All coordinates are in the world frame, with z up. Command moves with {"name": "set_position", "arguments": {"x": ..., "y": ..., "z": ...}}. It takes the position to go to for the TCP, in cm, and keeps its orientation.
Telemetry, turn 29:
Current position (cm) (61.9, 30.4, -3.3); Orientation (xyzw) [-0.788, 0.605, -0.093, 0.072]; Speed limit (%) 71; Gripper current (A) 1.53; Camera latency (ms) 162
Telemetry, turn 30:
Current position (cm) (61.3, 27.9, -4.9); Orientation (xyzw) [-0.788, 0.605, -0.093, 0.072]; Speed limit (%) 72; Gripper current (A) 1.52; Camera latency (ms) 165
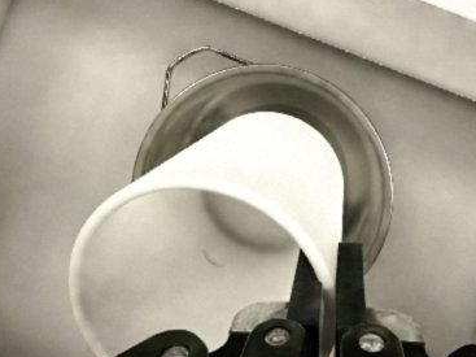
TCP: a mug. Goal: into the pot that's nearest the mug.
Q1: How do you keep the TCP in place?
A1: {"name": "set_position", "arguments": {"x": 61.3, "y": 27.9, "z": -4.9}}
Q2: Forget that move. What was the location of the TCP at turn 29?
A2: (61.9, 30.4, -3.3)
